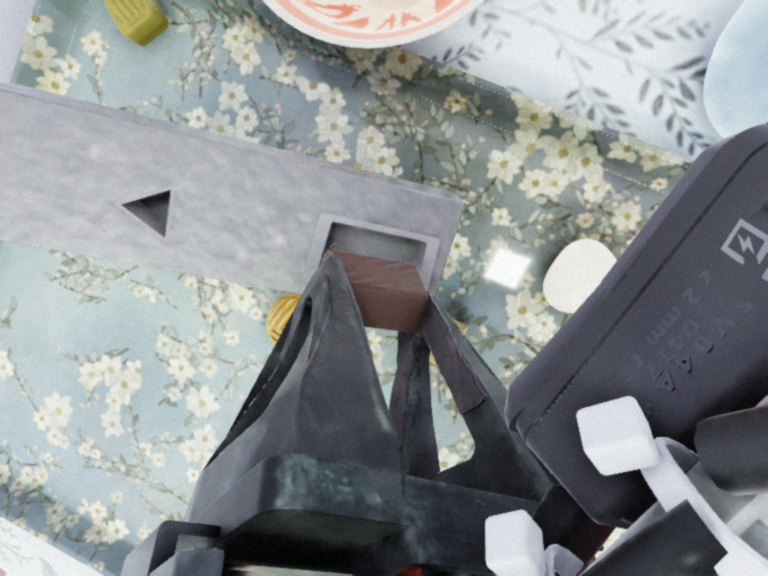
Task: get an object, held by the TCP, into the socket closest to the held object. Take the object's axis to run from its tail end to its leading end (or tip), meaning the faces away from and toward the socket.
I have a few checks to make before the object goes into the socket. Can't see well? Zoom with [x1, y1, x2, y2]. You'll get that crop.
[260, 150, 510, 400]
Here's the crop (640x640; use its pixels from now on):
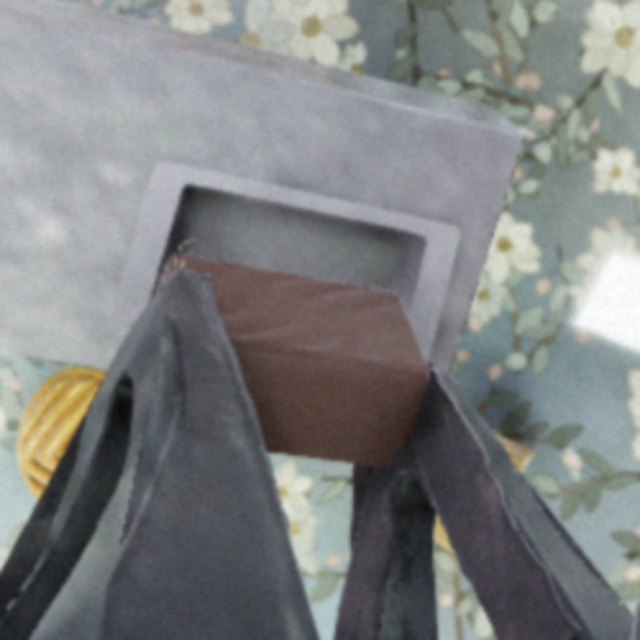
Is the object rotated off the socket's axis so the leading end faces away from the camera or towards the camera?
towards
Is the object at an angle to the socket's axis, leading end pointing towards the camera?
yes
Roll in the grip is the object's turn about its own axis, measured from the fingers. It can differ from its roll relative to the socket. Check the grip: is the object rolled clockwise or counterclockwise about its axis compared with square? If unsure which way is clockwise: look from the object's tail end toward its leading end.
counterclockwise
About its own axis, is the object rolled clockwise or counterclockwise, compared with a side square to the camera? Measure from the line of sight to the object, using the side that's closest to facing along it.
clockwise
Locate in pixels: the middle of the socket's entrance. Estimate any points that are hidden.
(292, 273)
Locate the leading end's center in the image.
(270, 312)
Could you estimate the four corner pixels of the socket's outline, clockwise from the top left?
(177, 180), (436, 237), (398, 358), (148, 310)
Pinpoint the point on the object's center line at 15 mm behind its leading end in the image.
(287, 377)
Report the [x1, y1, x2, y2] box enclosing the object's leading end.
[140, 251, 389, 373]
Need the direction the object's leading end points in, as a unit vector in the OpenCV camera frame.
[-0.17, -0.57, 0.80]
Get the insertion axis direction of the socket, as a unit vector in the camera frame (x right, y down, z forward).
[-0.15, -0.38, 0.91]
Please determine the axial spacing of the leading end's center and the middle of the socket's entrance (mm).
11
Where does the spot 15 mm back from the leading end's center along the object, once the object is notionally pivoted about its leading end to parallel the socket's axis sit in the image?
(284, 354)
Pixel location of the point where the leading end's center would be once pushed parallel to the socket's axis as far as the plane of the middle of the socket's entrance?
(261, 285)
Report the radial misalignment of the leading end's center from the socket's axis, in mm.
5
